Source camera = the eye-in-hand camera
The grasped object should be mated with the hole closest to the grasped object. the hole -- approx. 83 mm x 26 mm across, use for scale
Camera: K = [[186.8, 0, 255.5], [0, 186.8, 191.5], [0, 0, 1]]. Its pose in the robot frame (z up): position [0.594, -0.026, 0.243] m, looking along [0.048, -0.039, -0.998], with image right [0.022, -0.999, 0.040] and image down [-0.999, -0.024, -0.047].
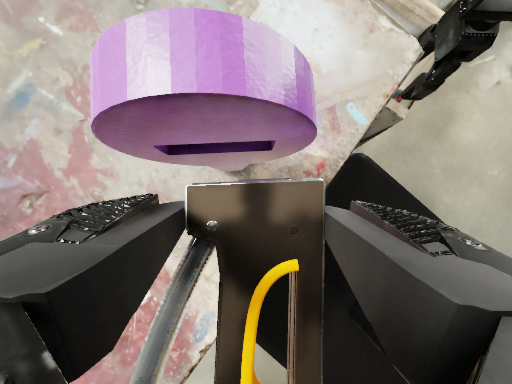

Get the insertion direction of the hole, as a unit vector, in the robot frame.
[1.00, 0.08, 0.00]

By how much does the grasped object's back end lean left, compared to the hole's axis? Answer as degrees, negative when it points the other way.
+1

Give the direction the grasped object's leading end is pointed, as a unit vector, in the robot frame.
[1.00, 0.06, -0.02]

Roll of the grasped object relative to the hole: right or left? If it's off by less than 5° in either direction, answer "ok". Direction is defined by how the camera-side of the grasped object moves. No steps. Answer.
ok

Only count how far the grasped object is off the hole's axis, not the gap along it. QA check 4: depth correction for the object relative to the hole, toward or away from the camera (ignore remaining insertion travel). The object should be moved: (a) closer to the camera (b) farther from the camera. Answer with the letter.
b

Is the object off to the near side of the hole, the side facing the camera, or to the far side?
near

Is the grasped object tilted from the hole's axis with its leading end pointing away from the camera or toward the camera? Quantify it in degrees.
1° away

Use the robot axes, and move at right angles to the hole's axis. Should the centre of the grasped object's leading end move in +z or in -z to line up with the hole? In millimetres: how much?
Unclear from this view: somewhere between 30.0 mm -z and 20.0 mm -z. A closer look or another angle would help.

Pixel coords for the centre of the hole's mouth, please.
(217, 148)

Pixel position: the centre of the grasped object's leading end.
(254, 180)

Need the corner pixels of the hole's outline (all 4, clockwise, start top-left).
(151, 145), (276, 140), (271, 150), (168, 155)

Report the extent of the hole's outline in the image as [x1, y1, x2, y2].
[151, 140, 276, 155]

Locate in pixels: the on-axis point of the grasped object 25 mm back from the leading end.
(256, 221)

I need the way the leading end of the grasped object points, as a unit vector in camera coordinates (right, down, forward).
[-0.04, -1.00, 0.07]

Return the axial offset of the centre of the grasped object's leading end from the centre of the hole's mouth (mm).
27.3

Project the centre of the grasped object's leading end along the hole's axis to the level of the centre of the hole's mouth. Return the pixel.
(252, 136)

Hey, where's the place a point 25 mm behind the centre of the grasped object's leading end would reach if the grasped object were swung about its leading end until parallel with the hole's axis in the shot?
(257, 221)
